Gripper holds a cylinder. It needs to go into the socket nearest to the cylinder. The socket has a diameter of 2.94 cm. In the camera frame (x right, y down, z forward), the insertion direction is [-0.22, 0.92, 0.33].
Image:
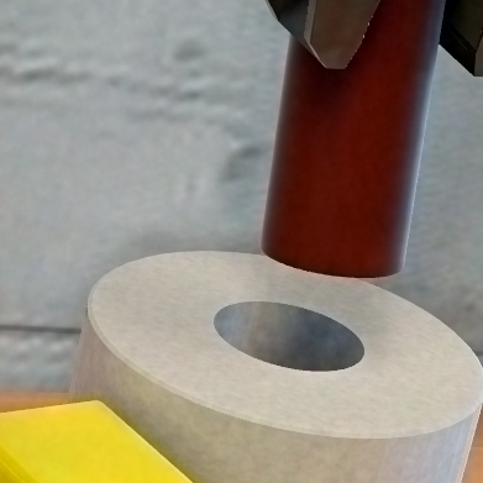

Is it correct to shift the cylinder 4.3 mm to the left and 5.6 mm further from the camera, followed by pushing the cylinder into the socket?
Not yet. Tilt the cylinder's tail end 5° to the right and 7° nearer to the camera, pivoting on its bottom. Then make that move, and guide it straight in.
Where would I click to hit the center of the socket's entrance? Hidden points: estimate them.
[289, 335]
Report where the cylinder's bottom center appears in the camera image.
[331, 258]
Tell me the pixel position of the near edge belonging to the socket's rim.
[281, 366]
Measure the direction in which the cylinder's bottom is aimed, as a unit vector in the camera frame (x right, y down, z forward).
[-0.14, 0.97, 0.21]
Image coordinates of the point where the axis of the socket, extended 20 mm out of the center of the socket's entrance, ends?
[312, 239]
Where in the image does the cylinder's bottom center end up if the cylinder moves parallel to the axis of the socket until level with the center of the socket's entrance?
[308, 352]
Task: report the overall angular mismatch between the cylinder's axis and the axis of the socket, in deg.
8°
